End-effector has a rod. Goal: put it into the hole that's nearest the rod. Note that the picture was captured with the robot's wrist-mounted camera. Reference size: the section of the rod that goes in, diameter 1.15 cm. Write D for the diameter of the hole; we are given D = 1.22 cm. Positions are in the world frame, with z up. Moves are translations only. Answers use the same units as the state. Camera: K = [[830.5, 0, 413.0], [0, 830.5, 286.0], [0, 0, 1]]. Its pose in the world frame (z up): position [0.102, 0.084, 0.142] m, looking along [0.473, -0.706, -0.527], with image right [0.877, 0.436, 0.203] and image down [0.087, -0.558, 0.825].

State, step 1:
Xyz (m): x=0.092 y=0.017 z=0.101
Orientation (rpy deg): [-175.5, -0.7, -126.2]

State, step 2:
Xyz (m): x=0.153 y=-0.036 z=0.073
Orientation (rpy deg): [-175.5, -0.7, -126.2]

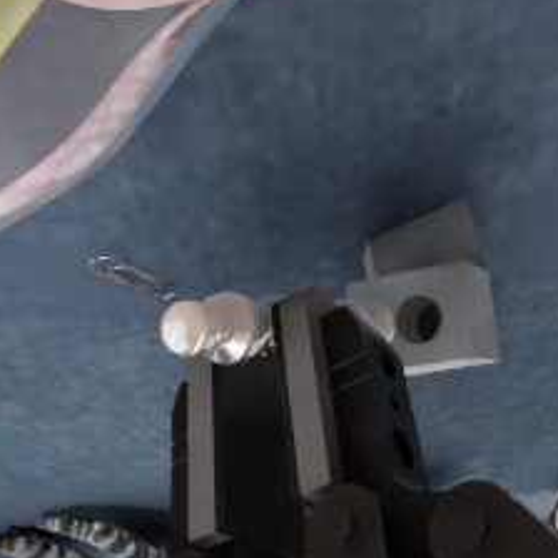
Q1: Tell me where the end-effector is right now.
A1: x=0.153 y=-0.036 z=0.073
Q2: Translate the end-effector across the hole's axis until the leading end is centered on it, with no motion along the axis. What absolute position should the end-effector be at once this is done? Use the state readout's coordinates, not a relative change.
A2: x=0.157 y=-0.030 z=0.073
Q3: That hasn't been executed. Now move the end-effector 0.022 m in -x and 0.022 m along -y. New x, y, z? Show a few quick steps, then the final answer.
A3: Now at x=0.153 y=-0.036 z=0.073
Move by x=-0.022 y=-0.022 z=0.000
x: 0.153 - 0.022 = 0.131
y: -0.036 - 0.022 = -0.058
z: 0.073 + 0.000 = 0.073
Answer: x=0.131 y=-0.058 z=0.073
